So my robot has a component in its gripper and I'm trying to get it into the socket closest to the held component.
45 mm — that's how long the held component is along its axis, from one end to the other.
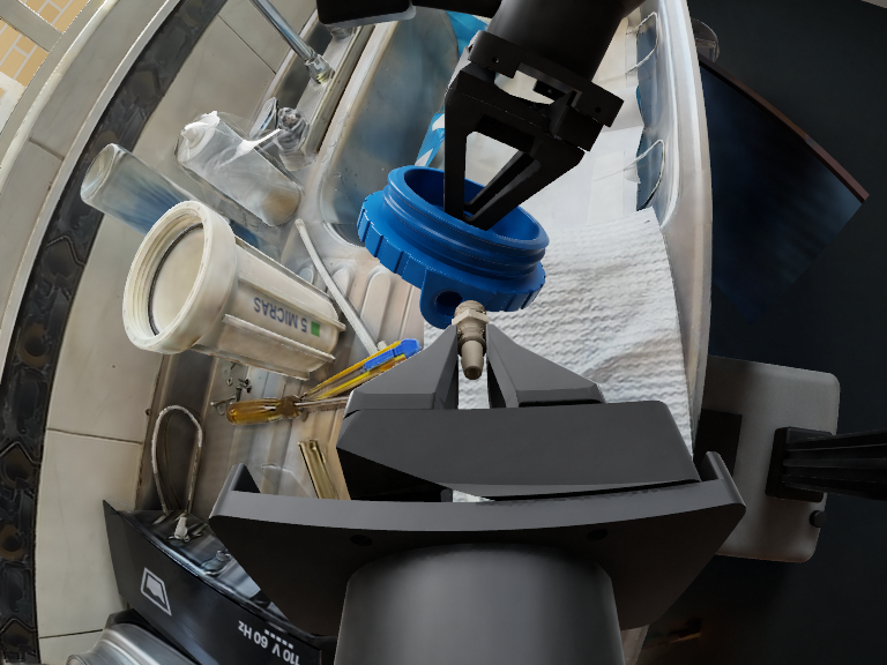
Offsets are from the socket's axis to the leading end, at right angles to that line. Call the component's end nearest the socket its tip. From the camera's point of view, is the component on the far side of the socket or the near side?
The near side
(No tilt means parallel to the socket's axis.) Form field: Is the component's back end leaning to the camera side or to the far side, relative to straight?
The back end leans 8° to the camera side.
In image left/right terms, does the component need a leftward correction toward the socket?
Yes
